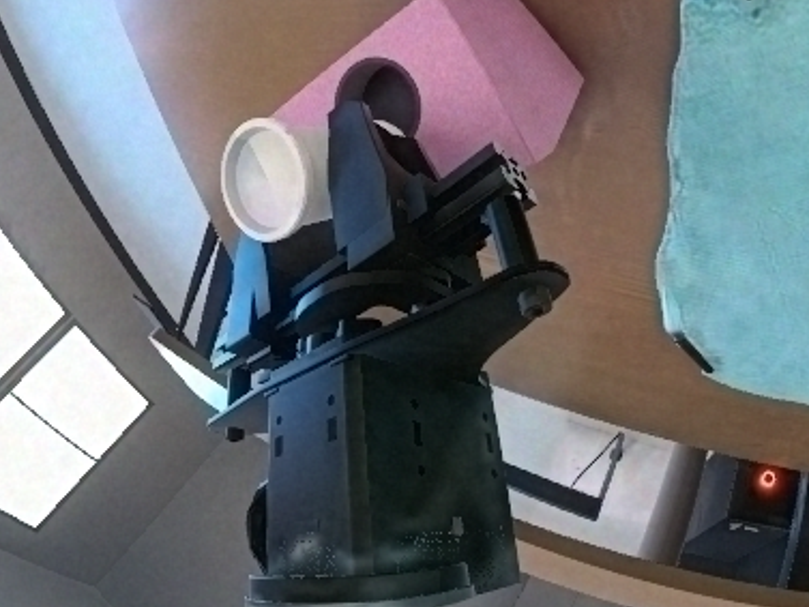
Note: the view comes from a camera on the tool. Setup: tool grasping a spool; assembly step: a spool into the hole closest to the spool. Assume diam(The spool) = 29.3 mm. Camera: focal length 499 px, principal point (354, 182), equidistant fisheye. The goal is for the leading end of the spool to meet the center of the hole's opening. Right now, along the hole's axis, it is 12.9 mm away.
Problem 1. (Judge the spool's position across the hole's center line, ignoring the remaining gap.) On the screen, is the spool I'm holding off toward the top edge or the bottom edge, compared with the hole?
bottom
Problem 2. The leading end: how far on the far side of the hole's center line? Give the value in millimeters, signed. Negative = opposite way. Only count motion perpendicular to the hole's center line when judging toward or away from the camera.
-2.7
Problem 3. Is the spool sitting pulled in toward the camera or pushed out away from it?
Pulled in toward the camera, 2.7 mm.
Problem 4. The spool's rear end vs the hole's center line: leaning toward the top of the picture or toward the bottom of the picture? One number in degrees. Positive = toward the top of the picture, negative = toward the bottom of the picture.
+6
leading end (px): (375, 167)
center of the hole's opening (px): (375, 107)
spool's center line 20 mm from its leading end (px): (336, 171)
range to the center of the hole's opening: 16.7 cm
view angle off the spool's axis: 33°
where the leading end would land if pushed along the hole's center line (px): (394, 161)
